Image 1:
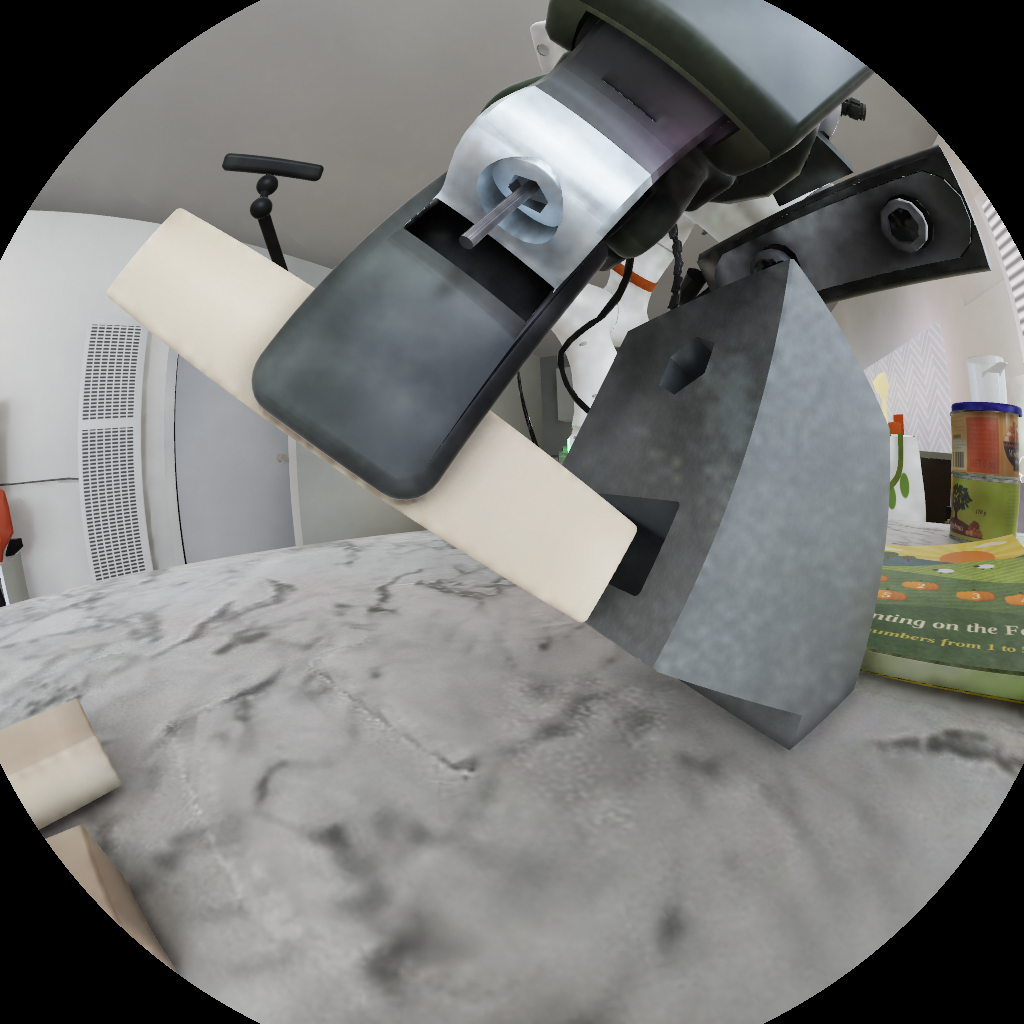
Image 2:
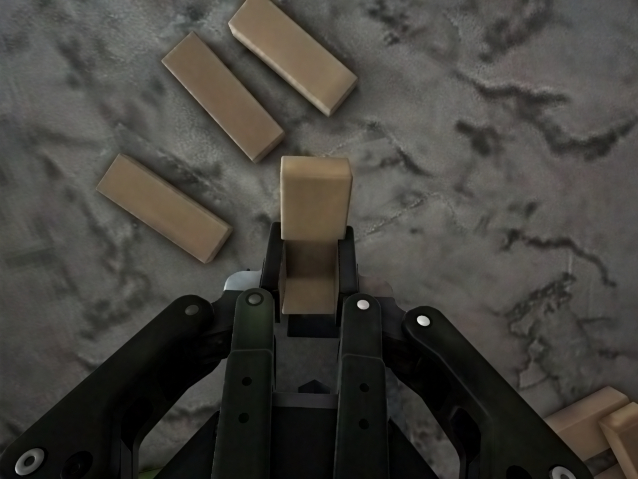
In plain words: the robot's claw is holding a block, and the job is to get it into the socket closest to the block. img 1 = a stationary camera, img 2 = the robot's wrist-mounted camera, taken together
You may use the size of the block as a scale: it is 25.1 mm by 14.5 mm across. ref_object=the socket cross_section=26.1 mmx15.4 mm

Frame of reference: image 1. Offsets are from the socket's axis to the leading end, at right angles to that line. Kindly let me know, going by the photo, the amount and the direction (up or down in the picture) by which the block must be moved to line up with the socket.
Up, 6.9 mm

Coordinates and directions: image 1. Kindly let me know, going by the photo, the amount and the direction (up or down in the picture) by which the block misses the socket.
Down, 6.9 mm

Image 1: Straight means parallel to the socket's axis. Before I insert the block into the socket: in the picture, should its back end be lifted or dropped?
Dropped

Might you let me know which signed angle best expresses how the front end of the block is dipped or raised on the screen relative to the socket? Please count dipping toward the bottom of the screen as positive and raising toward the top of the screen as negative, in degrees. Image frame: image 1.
+6°

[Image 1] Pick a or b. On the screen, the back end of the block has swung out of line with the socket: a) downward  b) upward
b

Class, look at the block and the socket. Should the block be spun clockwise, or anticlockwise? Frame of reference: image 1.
clockwise

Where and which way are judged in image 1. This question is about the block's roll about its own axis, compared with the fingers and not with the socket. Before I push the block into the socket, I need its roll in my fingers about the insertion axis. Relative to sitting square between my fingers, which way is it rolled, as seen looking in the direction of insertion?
Counterclockwise

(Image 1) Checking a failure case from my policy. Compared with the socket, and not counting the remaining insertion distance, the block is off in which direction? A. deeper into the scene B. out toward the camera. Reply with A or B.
B

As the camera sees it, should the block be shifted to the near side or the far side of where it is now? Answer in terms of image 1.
the far side
